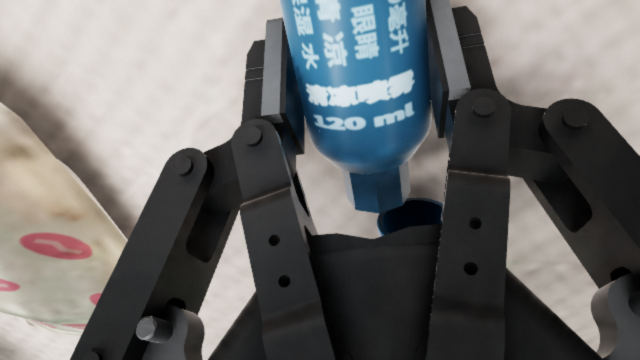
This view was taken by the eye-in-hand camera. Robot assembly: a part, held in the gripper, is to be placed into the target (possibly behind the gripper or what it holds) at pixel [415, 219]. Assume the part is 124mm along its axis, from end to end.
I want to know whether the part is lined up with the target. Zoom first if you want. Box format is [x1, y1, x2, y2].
[170, 0, 530, 360]
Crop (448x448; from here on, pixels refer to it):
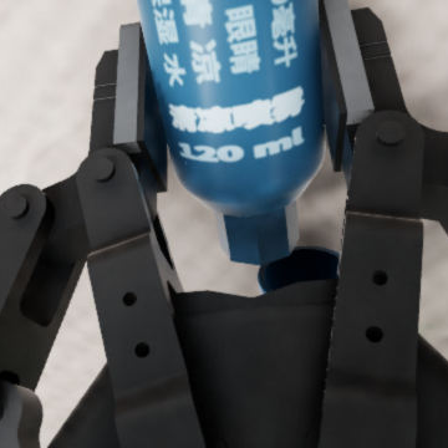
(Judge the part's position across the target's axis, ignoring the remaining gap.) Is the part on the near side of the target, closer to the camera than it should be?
No
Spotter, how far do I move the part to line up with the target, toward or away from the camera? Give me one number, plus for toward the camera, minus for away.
+1.3 mm
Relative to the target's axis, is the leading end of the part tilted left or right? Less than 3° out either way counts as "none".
none
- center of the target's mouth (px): (305, 272)
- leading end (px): (259, 242)
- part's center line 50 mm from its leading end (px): (235, 69)
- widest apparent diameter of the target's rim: 84 px
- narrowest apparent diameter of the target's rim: 51 px
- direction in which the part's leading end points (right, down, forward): [0.18, 0.83, 0.52]
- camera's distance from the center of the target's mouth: 15.9 cm
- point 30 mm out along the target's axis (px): (301, 182)
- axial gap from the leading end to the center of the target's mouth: 11.0 mm
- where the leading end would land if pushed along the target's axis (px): (262, 272)
